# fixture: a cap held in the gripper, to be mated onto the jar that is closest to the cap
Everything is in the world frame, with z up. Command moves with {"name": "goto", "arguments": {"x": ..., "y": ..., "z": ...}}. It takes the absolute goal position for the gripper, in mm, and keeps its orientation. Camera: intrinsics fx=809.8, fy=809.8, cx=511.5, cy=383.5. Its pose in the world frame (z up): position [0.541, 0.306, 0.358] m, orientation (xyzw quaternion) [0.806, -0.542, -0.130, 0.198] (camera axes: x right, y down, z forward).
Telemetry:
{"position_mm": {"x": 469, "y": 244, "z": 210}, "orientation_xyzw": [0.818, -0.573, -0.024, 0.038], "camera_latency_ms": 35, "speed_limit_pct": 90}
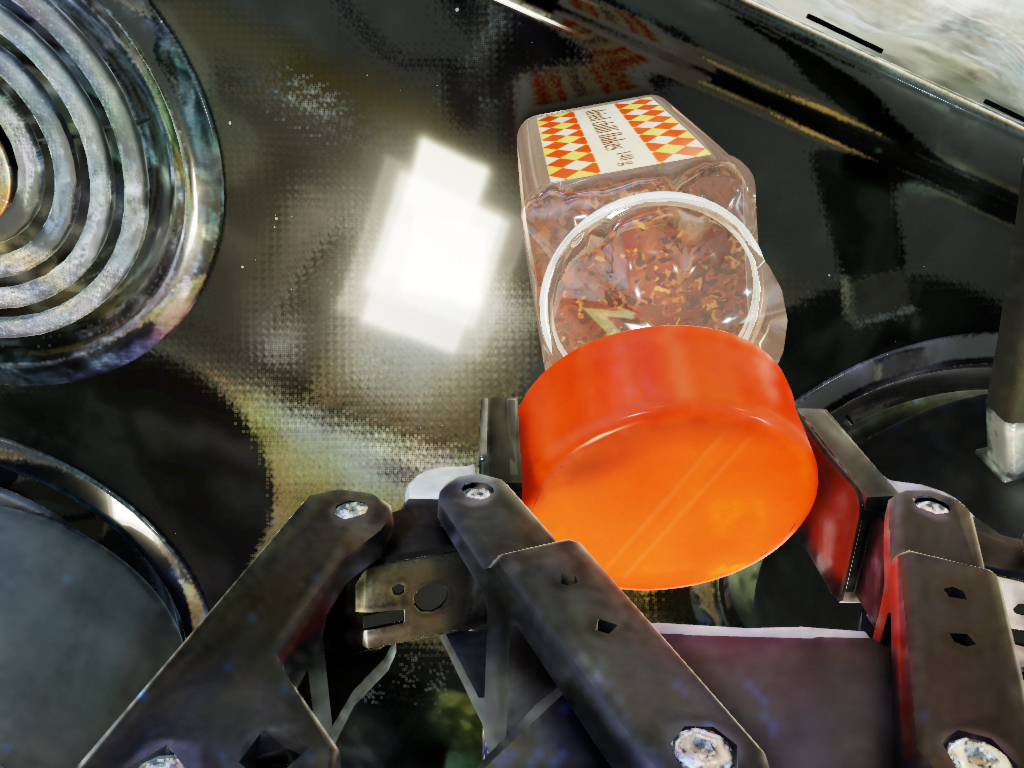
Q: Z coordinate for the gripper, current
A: 210 mm
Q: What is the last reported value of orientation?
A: [0.818, -0.573, -0.024, 0.038]
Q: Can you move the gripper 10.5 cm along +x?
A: {"name": "goto", "arguments": {"x": 574, "y": 244, "z": 210}}
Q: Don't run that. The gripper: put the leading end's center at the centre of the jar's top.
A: {"name": "goto", "arguments": {"x": 483, "y": 243, "z": 194}}
